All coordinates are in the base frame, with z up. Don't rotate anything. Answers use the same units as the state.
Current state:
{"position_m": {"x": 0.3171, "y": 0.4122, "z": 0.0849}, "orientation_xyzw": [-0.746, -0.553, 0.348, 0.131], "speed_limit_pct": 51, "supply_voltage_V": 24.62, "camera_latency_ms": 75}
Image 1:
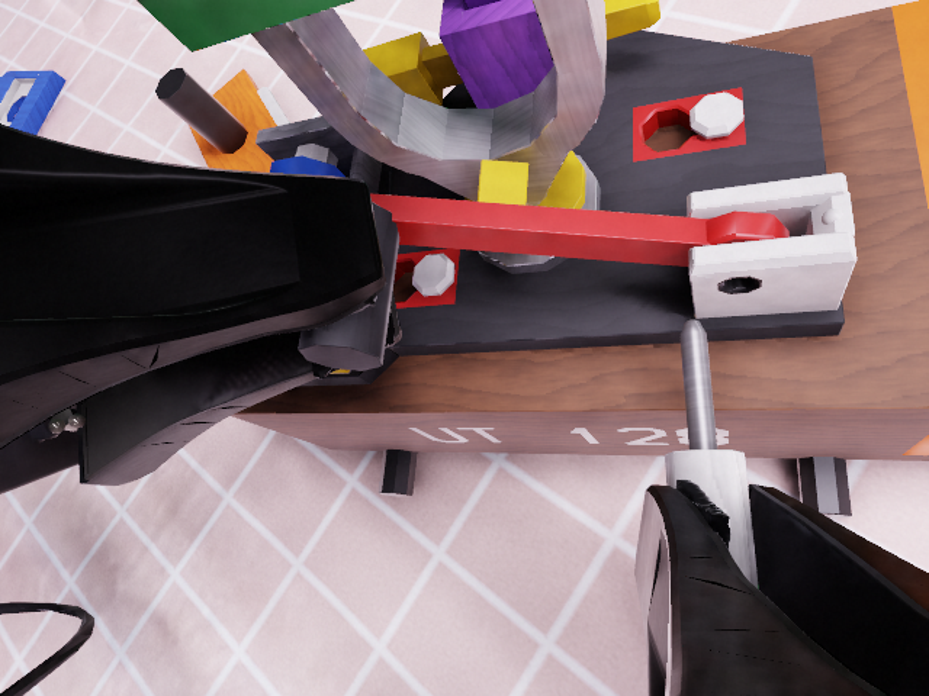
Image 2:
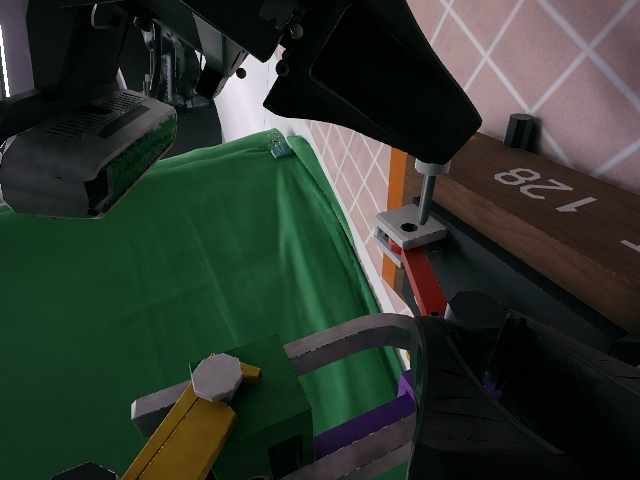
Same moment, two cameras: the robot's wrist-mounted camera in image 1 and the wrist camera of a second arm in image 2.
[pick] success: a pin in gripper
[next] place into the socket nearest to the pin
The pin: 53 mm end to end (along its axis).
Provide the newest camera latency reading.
75 ms
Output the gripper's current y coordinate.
0.4122
